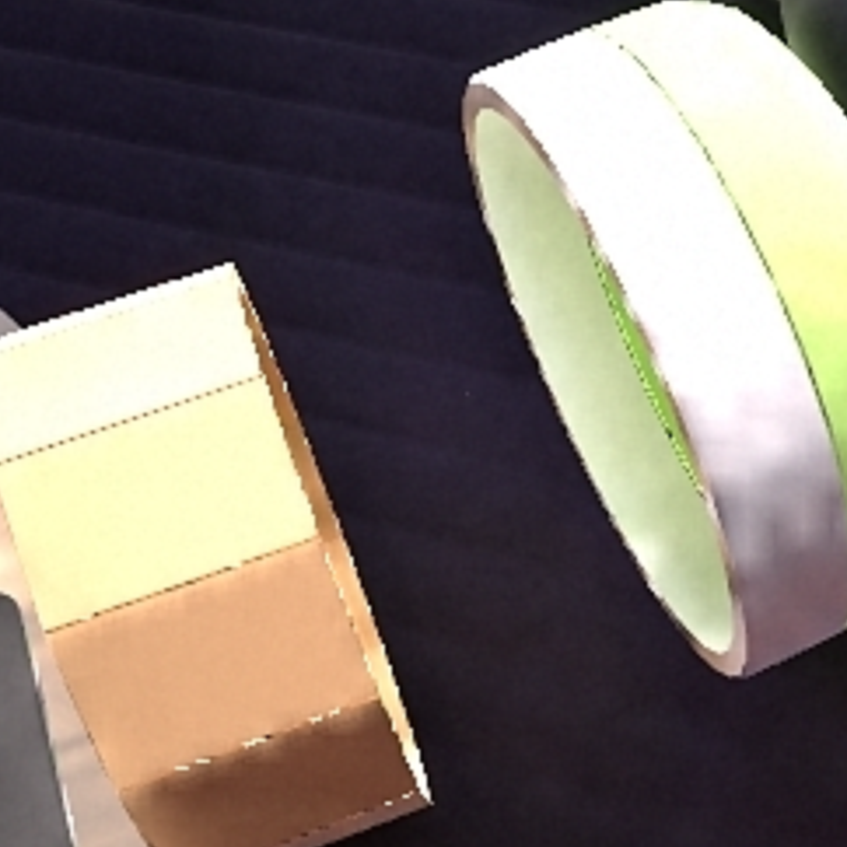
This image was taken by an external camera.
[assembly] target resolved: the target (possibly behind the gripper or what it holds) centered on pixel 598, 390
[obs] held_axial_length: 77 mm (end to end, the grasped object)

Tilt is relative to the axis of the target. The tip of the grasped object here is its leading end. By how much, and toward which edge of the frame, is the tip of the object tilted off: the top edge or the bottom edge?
5° toward the bottom edge

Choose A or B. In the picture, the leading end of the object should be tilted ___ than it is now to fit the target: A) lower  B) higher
B

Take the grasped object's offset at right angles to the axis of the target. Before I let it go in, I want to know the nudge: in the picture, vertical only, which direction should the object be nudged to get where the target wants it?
Up

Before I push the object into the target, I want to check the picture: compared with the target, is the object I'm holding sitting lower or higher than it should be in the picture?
lower

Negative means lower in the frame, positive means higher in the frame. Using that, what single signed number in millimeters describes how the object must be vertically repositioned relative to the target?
+1.8 mm
